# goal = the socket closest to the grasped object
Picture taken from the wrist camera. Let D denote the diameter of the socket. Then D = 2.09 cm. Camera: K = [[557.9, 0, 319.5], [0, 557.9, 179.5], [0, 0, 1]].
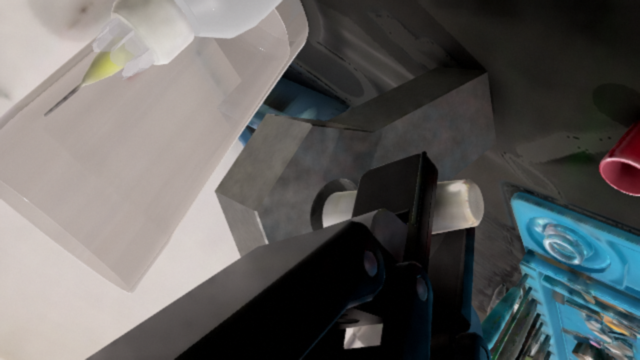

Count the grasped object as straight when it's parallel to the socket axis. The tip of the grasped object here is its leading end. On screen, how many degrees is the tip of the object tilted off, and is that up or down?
24°, down
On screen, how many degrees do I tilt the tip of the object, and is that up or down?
24°, up
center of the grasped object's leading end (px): (339, 221)
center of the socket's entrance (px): (336, 210)
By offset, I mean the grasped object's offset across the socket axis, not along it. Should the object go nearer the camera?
No
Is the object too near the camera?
Yes
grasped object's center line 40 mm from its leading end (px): (459, 204)
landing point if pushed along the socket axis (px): (331, 217)
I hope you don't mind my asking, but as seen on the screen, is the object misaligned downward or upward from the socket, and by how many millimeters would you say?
Downward, 2.6 mm
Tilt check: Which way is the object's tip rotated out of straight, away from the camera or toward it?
The tip is rotated 6° toward the camera.
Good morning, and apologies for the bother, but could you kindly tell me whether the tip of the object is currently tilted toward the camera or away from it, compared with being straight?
Toward
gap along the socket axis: 4.2 mm
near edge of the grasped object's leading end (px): (321, 212)
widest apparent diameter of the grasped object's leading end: 58 px
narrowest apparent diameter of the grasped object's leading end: 35 px
